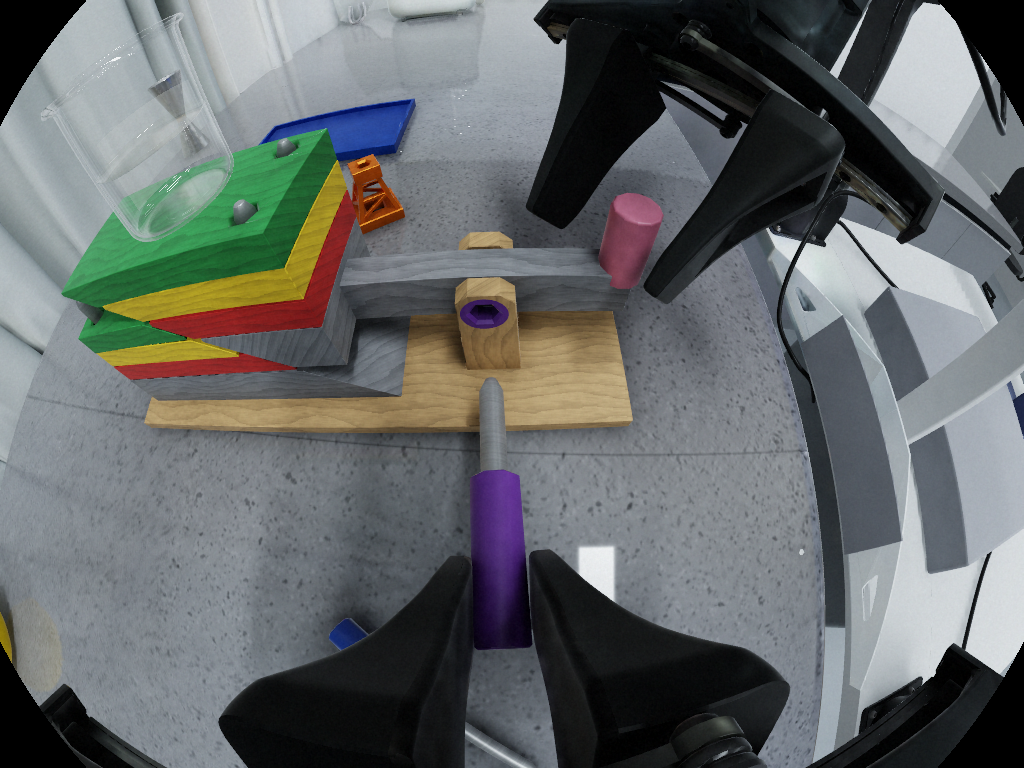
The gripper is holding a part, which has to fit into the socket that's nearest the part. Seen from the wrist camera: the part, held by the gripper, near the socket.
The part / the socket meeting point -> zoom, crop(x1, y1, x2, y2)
crop(360, 270, 590, 500)
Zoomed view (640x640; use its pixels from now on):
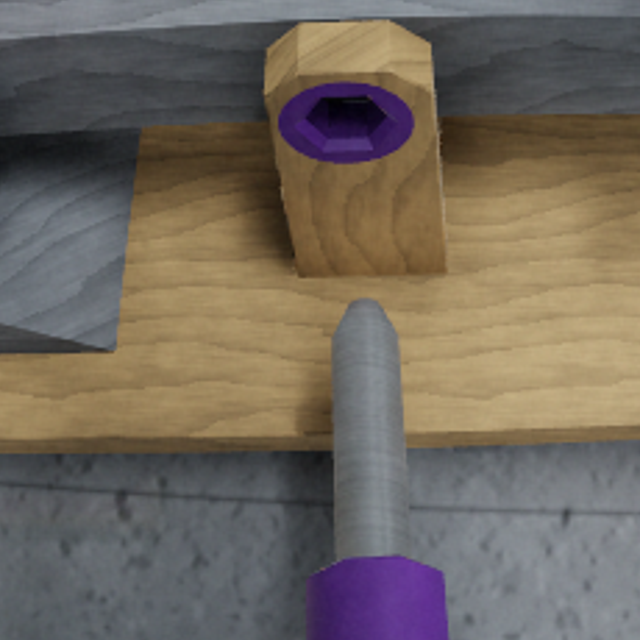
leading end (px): [364, 307]
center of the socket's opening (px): [346, 123]
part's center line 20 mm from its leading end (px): [369, 449]
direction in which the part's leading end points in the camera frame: [-0.06, -0.79, 0.61]
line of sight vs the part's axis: 52 degrees
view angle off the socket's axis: 53 degrees
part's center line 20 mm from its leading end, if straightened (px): [365, 463]
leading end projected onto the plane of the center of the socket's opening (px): [363, 159]

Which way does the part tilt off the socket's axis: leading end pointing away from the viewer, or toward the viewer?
away

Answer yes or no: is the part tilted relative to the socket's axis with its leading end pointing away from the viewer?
yes

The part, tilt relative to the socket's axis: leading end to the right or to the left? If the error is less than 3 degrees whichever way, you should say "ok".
ok

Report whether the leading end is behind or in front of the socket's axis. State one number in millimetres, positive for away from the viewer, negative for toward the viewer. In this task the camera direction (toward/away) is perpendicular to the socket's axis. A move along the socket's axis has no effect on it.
8

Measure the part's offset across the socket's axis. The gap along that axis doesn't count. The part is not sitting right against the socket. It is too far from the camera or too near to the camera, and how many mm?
Too far from the camera, by 8 mm.
